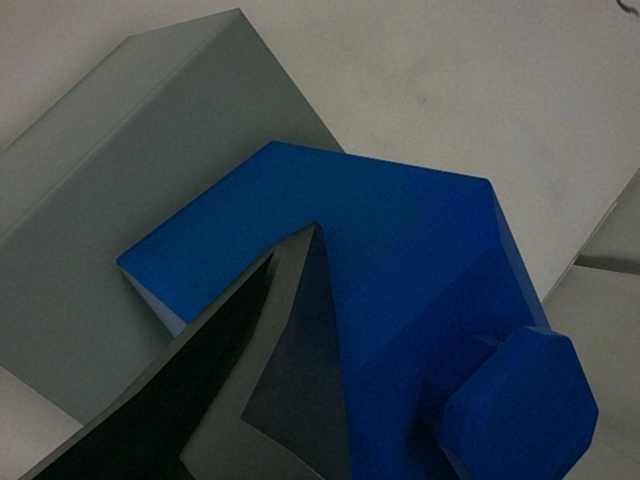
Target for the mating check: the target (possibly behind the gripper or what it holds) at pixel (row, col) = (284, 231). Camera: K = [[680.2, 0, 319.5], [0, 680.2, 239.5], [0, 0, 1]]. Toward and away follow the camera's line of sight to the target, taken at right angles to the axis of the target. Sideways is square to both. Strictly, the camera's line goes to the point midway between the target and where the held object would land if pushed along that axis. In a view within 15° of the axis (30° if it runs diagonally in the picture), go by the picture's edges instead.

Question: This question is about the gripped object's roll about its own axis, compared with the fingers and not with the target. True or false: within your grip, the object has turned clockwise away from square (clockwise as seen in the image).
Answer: True
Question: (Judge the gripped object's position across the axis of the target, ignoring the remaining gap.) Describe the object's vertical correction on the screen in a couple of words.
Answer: Move it down
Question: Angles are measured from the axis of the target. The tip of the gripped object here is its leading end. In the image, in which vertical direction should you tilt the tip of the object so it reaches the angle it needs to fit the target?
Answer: Down
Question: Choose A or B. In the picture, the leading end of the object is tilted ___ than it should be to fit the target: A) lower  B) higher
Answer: B
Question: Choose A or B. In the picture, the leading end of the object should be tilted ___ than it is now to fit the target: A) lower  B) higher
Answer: A
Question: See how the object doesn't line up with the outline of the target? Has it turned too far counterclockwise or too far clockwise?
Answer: clockwise
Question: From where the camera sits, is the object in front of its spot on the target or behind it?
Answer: behind
